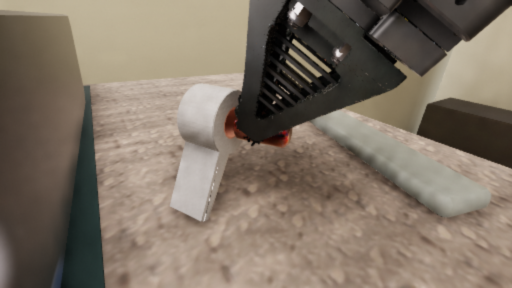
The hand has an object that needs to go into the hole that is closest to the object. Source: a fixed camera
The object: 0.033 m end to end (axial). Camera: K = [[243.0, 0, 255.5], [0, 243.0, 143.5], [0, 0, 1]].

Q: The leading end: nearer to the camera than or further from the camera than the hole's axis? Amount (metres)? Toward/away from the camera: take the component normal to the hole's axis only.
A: 0.004 m further

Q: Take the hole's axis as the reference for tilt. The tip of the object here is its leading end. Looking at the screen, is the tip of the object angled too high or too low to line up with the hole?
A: Too low

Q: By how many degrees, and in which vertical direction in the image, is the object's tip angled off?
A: 3° down

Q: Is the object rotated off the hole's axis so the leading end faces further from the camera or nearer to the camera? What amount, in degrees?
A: 8° nearer

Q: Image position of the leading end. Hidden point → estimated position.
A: (237, 125)

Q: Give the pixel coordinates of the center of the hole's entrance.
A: (233, 123)

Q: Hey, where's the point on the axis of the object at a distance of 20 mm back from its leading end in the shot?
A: (268, 131)

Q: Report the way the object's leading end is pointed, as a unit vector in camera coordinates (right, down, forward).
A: [-0.93, -0.20, 0.29]

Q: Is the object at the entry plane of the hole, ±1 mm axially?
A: Yes

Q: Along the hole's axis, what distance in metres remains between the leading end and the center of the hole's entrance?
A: 0.001 m

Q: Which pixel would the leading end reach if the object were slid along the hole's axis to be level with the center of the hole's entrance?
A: (236, 125)

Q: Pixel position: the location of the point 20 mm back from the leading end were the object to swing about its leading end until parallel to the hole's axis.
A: (266, 133)
